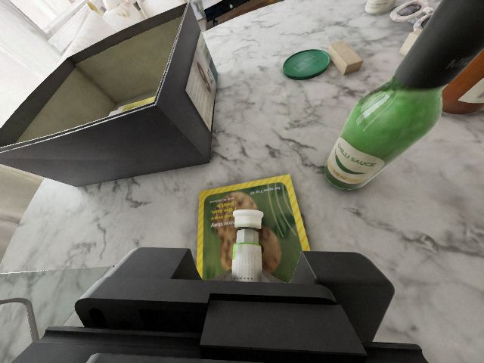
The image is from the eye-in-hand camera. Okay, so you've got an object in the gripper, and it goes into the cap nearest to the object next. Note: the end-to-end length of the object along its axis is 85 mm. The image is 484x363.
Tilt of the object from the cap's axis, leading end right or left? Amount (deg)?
Left, 1 degree

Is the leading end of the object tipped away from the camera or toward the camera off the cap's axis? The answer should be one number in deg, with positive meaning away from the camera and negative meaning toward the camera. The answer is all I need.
+16
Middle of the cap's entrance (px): (247, 228)
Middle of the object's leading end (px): (247, 232)
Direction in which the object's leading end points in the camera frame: [0.04, -0.78, 0.62]
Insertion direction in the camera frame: [0.04, -0.92, 0.38]
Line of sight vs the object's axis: 71 degrees
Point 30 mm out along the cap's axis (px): (246, 259)
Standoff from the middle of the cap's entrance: 4.6 mm
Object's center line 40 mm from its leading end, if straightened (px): (246, 275)
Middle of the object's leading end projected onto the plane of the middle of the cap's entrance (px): (247, 228)
